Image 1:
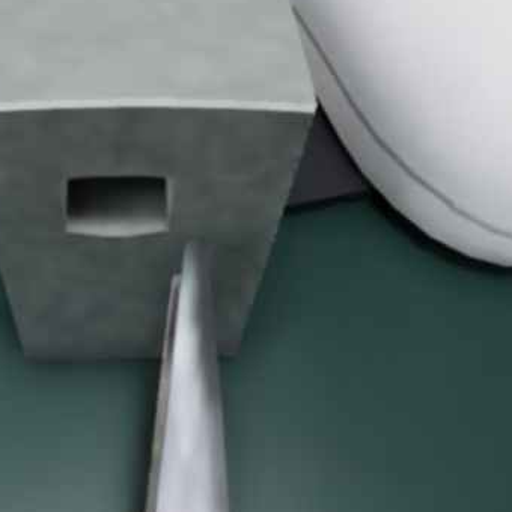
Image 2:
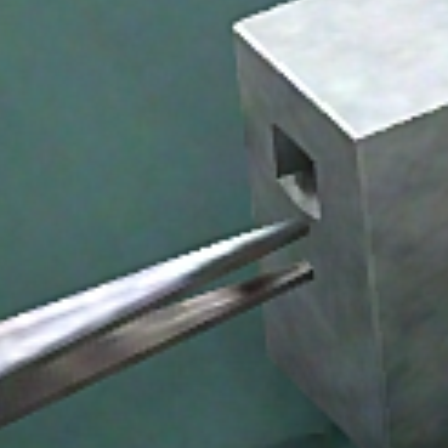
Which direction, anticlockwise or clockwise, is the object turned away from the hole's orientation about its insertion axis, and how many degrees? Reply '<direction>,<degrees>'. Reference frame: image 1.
clockwise,6
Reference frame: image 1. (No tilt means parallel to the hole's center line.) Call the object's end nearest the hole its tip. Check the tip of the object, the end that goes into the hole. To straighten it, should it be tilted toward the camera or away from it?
Away from it
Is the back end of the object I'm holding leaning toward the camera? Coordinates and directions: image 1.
No.
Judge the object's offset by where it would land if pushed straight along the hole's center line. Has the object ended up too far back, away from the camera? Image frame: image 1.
Yes
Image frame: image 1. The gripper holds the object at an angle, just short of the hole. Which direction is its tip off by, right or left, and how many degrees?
Right, 4 degrees
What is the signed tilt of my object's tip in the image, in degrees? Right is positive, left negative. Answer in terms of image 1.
4°
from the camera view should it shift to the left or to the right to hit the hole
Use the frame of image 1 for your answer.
to the left
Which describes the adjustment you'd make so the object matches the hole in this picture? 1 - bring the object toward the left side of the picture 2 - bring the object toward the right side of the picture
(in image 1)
1
